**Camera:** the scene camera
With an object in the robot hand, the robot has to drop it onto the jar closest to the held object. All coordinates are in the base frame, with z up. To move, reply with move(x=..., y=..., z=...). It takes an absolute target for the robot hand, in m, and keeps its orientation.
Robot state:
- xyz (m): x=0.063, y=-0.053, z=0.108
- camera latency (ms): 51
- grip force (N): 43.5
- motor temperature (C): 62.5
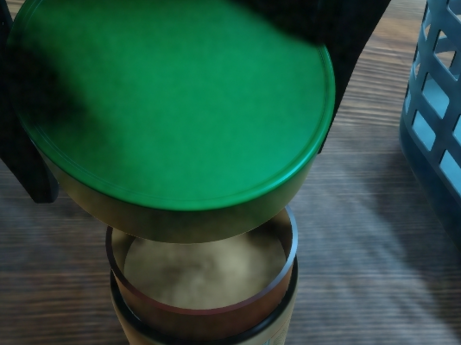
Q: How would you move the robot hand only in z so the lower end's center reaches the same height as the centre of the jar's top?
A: move(x=0.063, y=-0.053, z=0.066)
